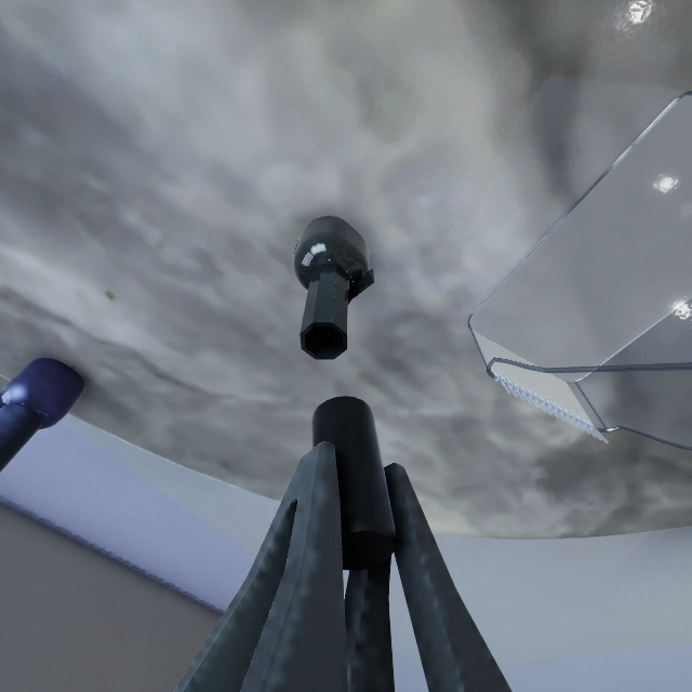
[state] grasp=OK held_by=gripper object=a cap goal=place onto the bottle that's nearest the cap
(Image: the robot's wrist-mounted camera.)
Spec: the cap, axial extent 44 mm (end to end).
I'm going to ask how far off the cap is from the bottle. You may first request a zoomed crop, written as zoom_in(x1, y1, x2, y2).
zoom_in(190, 260, 520, 590)
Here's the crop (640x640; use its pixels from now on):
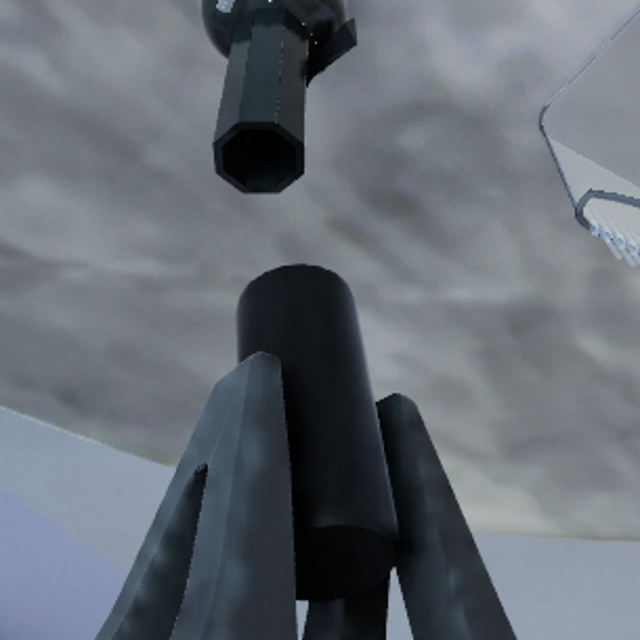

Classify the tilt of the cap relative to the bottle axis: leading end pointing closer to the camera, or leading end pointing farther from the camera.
farther

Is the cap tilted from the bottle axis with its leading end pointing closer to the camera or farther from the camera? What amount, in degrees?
farther, 4.6 deg

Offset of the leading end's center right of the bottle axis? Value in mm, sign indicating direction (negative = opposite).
7.8

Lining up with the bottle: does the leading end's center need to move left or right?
left

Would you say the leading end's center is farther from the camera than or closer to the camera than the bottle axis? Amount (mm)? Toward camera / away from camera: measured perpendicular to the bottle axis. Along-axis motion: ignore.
farther, 22.4 mm

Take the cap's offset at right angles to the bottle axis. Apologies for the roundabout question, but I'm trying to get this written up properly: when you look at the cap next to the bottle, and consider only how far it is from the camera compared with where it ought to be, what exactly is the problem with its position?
It's too far from the camera

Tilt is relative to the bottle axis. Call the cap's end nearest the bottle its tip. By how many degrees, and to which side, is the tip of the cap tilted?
6.2° to the left

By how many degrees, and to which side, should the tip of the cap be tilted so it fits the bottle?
6.2° to the right
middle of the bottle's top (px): [259, 159]
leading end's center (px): [295, 309]
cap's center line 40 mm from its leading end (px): [323, 533]
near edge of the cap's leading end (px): [299, 263]
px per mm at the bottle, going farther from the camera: 4.8
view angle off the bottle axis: 37.3 deg
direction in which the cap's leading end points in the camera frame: [-0.10, -0.55, 0.83]
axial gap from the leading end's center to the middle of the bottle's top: 12.2 mm
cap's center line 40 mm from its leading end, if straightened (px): [288, 546]
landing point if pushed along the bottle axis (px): [297, 258]
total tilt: 7.7 deg
